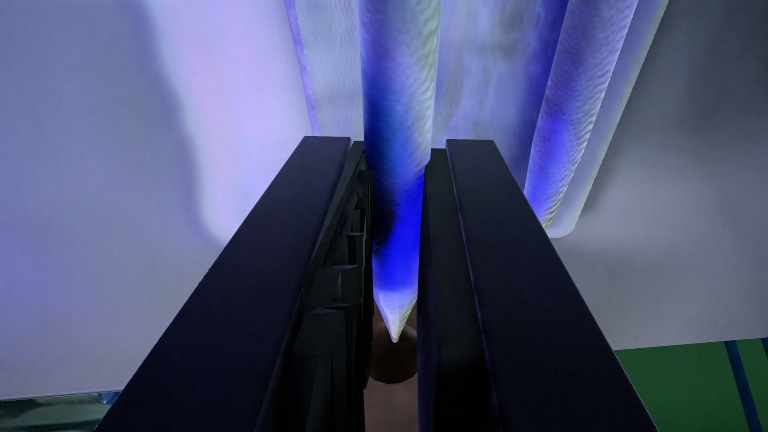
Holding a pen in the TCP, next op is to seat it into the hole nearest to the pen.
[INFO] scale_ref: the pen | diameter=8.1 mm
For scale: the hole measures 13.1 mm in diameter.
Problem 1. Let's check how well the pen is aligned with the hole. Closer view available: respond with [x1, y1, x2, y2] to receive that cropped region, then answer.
[320, 250, 500, 430]
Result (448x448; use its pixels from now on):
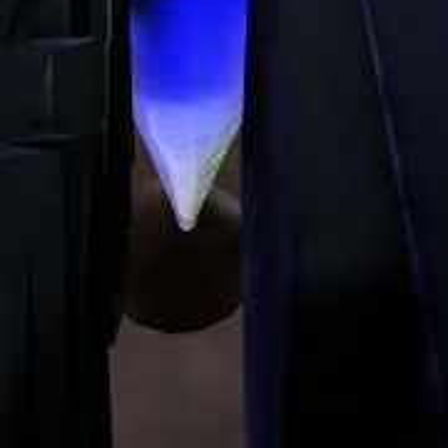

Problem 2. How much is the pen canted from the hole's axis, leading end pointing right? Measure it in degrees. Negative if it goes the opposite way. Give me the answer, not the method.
-1

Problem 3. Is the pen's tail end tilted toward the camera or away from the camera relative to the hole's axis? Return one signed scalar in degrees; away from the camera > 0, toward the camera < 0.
0

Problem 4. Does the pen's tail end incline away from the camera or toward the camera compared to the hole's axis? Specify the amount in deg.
0 deg

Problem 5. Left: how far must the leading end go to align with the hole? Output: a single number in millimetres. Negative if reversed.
0.8

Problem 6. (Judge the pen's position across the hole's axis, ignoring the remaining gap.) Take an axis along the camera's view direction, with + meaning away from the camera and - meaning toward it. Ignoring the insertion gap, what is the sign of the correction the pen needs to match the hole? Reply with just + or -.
-
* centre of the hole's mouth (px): (177, 252)
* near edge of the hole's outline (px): (179, 334)
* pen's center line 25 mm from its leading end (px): (188, 56)
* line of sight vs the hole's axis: 24 deg
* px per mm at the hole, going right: 12.6
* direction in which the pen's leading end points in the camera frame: [0.01, 0.60, 0.80]
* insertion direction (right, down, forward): [0.03, 0.61, 0.79]
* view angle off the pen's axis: 25 deg
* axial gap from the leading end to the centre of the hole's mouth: 1.7 mm
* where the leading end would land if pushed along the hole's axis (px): (186, 232)
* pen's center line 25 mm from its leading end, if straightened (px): (182, 56)
